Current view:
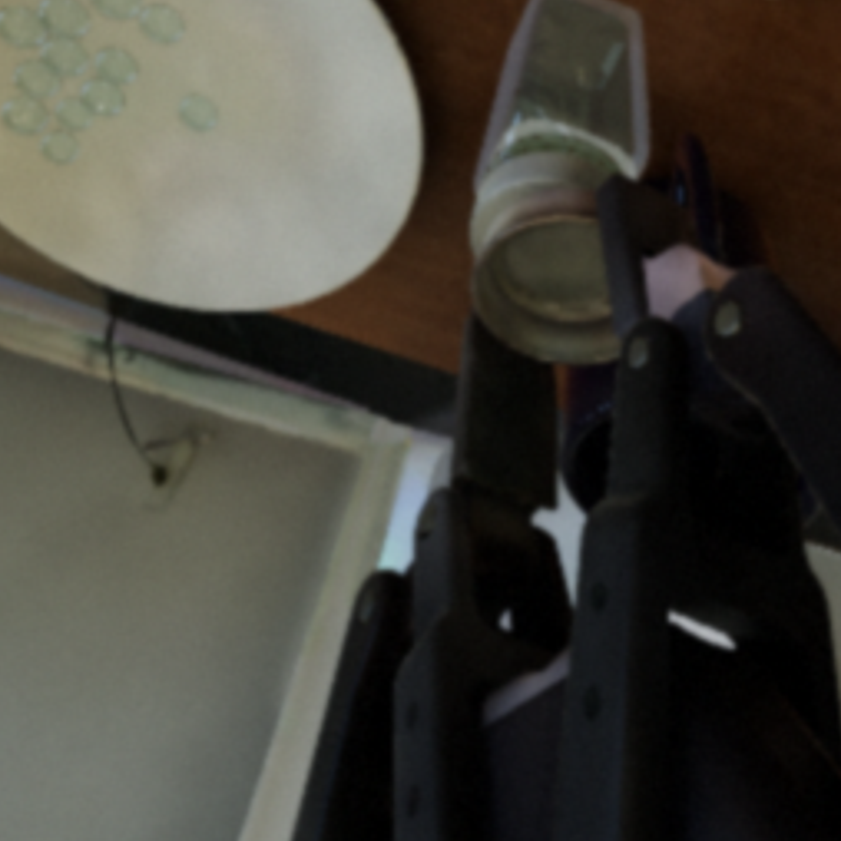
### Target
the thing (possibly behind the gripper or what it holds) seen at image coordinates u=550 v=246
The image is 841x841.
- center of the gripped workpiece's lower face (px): [570, 256]
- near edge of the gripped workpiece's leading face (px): [577, 185]
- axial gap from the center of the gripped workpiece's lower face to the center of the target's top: 6.3 mm
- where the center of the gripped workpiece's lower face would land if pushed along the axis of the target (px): [572, 235]

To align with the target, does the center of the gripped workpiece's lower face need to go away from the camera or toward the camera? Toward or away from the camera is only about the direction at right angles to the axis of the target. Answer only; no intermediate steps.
away

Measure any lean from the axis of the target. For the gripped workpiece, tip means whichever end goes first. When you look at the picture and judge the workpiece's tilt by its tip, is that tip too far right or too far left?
The tip is too far left.

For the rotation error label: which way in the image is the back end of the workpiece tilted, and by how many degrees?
Right, 3°

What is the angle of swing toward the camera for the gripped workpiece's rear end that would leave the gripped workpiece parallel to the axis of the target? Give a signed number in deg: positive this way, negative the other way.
-2
